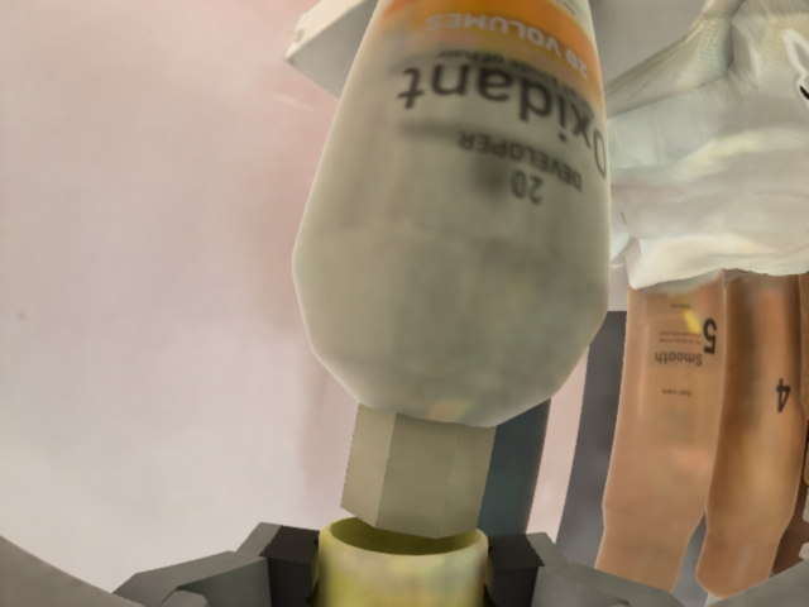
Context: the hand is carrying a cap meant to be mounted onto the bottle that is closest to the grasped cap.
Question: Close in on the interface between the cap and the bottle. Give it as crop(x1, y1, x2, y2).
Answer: crop(250, 317, 540, 607)
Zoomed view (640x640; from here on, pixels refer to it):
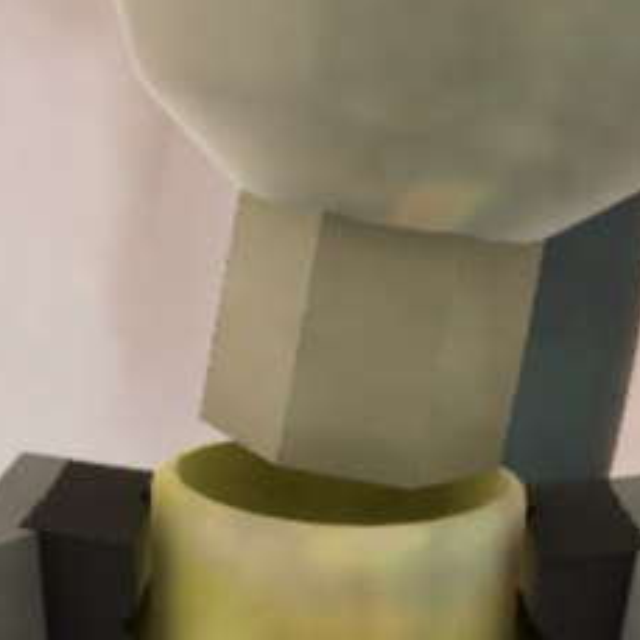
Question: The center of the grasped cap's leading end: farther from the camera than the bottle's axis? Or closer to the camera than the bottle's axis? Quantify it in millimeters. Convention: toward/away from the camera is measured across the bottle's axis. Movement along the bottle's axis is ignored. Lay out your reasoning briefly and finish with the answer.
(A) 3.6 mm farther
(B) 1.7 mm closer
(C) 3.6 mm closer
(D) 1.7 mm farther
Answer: Leading end at [340, 473], bottle at [351, 432]
Gap along the axis ≈ 3.8 mm
Pushed straight on, it lands at [347, 436]
Its miss has a component of 5.1 px closer to the camera
Scale that way ≈ 3.08 px/mm
Offset = 5.1 / 3.08 = 1.7 mm
So: B
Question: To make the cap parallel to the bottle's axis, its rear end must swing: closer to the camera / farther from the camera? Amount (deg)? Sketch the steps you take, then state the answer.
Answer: Leading end at [340, 473]
10 mm back along its center line: [334, 571]
If it were straight, that would be at [321, 566]
The difference has a component of 2.6 px closer to the camera
At about 4.35 px/mm, that's 2.6 / 4.35 = 0.6 mm
Its rear end leans asin(0.6 / 10) = 3° that way, so its leading end points farther from the camera
So: Farther, 3°
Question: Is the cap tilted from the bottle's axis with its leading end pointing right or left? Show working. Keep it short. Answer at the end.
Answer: Leading end at [340, 473]
10 mm back along its center line: [334, 571]
If it were straight, that would be at [321, 566]
The difference has a component of 14.2 px right
At about 10.82 px/mm, that's 14.2 / 10.82 = 1.3 mm
Its rear end leans asin(1.3 / 10) = 7° that way, so its leading end points left
So: Left
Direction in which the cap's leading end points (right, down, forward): [0.05, -0.96, 0.28]
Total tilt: 8°
